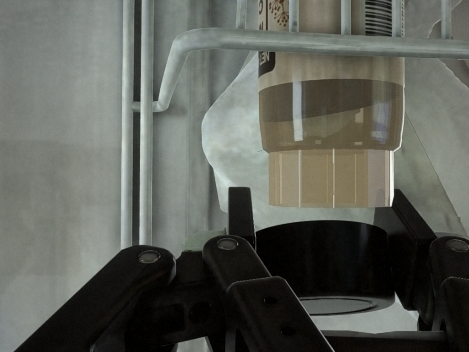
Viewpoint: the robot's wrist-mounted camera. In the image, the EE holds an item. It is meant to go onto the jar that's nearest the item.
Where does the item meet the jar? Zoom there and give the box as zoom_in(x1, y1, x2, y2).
zoom_in(179, 62, 469, 352)
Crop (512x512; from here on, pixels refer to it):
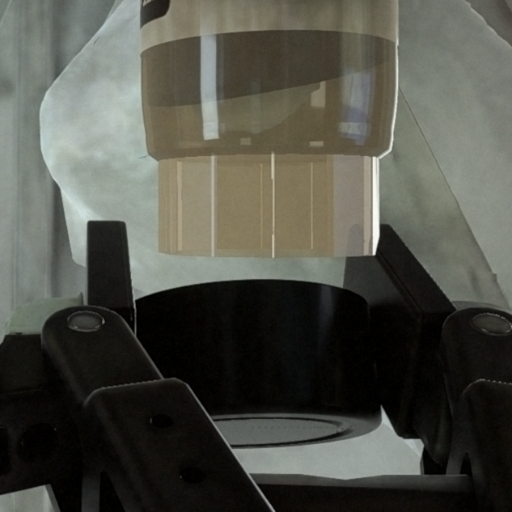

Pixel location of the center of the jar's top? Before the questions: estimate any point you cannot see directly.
[266, 253]

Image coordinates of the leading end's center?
[240, 315]

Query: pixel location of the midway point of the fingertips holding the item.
[230, 264]

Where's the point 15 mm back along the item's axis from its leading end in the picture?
[246, 401]

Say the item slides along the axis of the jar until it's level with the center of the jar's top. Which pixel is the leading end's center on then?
[240, 253]

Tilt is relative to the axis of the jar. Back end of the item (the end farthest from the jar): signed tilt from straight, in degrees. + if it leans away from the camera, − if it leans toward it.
-21°

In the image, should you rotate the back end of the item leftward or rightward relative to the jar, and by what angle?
Leftward, 4°

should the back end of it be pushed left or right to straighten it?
left

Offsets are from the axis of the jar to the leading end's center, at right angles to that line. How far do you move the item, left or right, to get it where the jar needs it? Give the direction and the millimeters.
4.5 mm right

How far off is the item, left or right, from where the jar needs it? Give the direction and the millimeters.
4.5 mm left
